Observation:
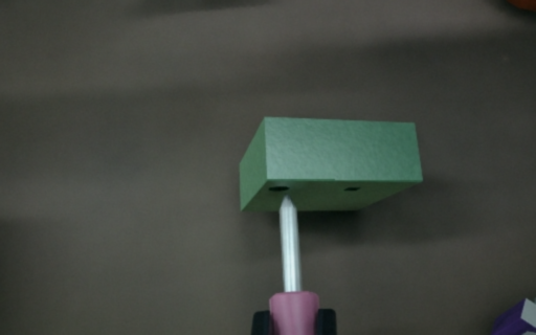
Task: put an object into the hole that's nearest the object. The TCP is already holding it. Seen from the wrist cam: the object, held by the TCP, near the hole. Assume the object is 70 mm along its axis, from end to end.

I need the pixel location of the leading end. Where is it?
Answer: [286, 194]
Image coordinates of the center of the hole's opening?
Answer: [278, 188]
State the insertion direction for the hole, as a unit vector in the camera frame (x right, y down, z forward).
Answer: [-0.04, -0.96, 0.27]
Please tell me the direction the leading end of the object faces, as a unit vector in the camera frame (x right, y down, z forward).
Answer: [-0.04, -0.90, 0.42]
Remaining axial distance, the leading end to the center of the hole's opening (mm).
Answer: 1.6 mm
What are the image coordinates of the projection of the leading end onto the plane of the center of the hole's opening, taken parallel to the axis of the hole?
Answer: [286, 191]
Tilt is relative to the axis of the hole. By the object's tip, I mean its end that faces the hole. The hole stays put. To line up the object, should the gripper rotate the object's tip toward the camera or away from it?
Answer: Rotate the tip 10° toward the camera.
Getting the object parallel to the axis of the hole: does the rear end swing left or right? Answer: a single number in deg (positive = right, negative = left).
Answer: 0
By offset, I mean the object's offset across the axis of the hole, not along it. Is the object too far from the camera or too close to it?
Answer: Too far from the camera, by 5.5 mm.
